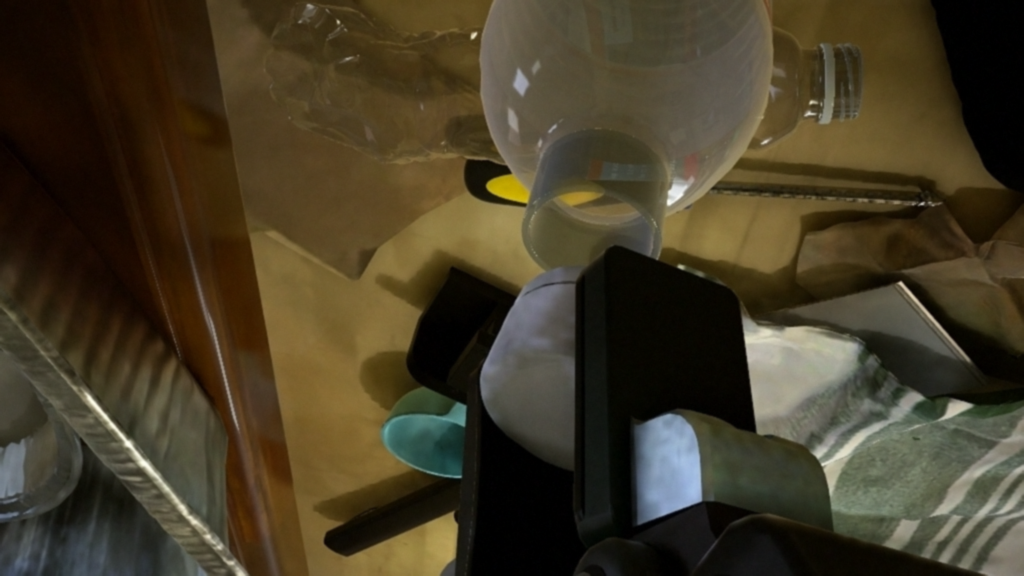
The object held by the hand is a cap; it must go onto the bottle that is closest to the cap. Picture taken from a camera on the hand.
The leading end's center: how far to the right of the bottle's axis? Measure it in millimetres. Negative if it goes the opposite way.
4

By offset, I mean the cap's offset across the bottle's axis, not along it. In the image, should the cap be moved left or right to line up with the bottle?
Left

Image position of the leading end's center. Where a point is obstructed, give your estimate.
[600, 335]

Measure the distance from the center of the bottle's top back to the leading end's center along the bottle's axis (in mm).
35

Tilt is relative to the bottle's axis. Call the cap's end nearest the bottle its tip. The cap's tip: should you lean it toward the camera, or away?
toward

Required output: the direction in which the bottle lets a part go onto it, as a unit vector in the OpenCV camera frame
[0.19, -0.73, 0.66]

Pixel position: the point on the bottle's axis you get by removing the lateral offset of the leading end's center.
[559, 395]

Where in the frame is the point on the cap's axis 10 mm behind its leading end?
[579, 386]

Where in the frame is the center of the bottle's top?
[589, 240]

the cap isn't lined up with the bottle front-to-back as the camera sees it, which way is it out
forward, toward the camera

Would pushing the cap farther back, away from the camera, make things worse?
No

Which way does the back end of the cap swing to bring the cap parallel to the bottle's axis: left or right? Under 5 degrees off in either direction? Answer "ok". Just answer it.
Right

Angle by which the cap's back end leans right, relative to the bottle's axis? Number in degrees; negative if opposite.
-9
